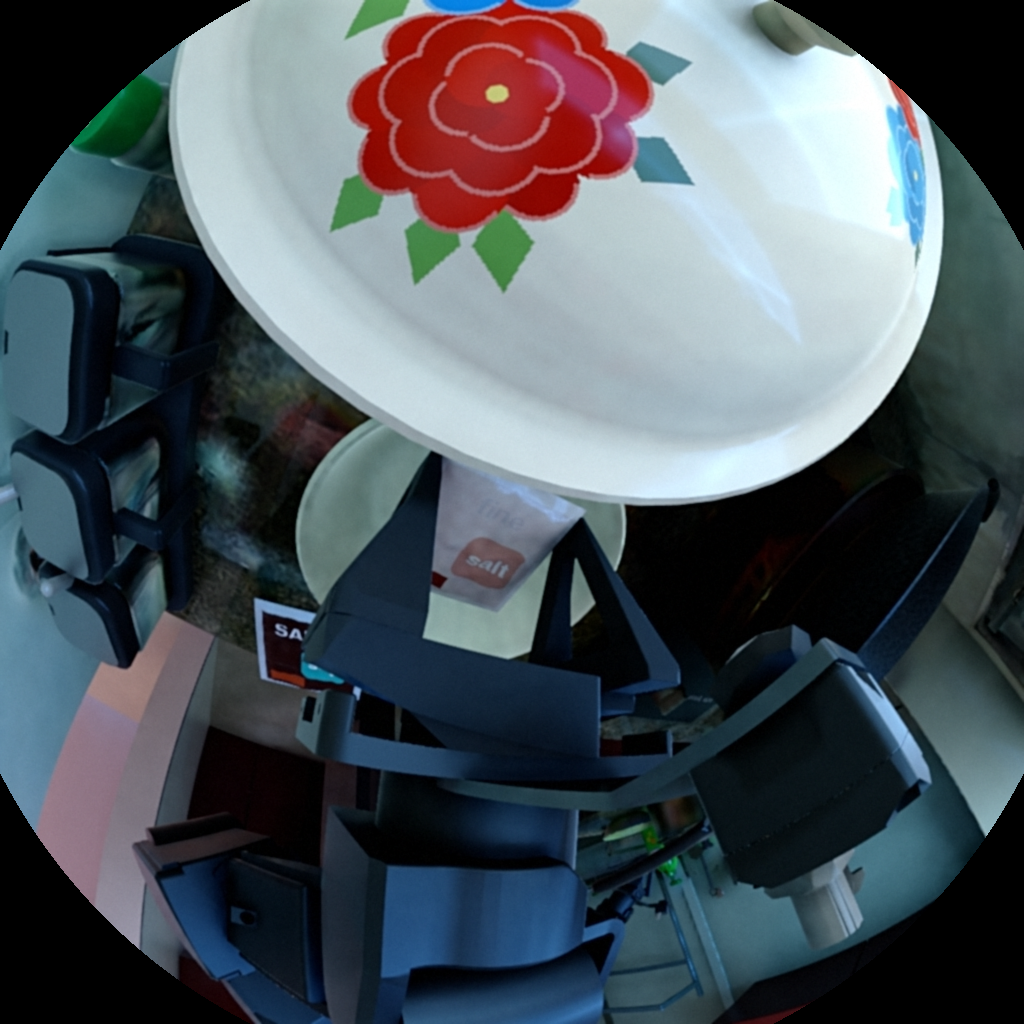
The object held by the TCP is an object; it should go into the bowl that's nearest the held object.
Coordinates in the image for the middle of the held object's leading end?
(475, 543)
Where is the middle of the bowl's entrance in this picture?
(465, 565)
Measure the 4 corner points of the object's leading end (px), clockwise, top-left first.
(444, 442), (586, 510), (497, 612), (372, 572)
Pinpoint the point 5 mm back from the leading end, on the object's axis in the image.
(475, 551)
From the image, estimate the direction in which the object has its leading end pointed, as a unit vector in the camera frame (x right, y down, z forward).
[-0.14, -0.60, 0.79]
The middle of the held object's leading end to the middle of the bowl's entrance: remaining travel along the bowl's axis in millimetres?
11.7 mm
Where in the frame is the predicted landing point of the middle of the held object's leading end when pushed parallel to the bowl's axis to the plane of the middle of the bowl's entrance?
(472, 527)
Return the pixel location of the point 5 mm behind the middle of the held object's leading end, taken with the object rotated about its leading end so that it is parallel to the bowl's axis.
(476, 550)
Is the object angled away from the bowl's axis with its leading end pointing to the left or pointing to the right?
Right
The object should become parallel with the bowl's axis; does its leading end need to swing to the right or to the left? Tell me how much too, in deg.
Left, 2°
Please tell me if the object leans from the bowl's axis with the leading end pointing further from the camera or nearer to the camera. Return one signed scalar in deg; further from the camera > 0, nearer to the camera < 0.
-5
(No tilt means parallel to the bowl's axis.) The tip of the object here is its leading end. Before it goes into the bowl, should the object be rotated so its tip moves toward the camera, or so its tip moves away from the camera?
It should be rotated so its tip moves away from the camera.
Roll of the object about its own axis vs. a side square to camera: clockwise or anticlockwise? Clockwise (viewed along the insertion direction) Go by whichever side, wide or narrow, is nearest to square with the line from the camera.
Clockwise
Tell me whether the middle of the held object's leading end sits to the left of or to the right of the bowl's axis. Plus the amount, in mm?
Right, 5.7 mm
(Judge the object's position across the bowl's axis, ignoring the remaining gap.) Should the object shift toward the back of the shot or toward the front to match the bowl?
Toward the back
